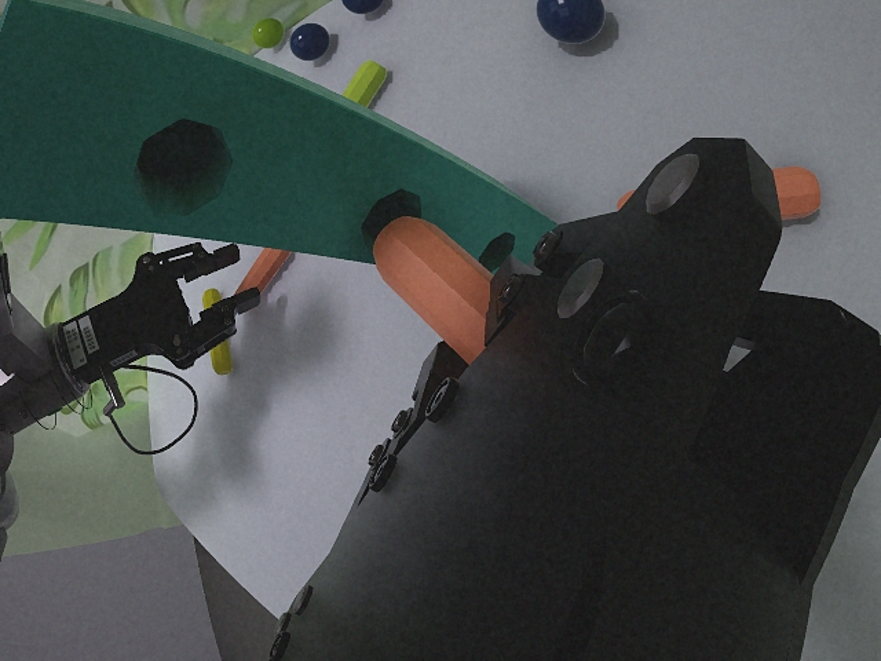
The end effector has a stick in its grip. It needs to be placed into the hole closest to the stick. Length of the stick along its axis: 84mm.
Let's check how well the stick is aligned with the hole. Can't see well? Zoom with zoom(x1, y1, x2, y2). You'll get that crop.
zoom(270, 160, 490, 380)
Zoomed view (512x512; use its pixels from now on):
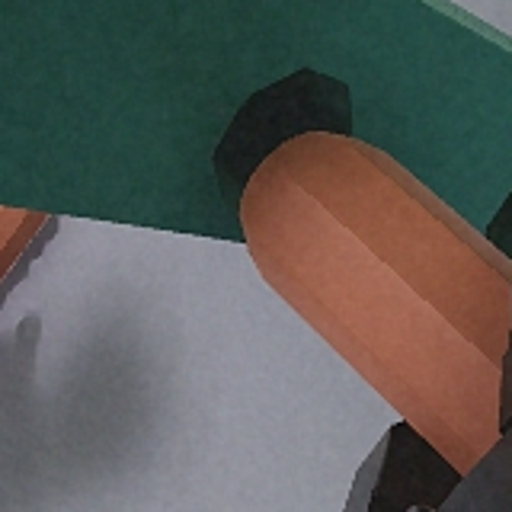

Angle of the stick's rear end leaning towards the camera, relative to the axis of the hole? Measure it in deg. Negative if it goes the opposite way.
-11.3

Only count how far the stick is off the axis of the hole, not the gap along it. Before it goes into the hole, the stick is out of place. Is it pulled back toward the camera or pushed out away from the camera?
Pulled back

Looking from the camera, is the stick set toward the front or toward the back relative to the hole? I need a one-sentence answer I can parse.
It is set toward the front.

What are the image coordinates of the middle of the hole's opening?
[285, 143]

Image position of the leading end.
[284, 179]

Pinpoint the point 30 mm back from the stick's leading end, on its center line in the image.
[469, 350]

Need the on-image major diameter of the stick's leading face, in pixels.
134 px

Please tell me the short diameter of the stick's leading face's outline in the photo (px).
64 px

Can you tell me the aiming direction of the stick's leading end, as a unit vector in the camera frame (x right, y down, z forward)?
[-0.69, -0.67, 0.26]

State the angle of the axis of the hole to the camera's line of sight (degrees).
48.6°

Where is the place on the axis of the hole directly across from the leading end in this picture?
[317, 173]

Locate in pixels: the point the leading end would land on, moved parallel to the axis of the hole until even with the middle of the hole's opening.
[252, 148]
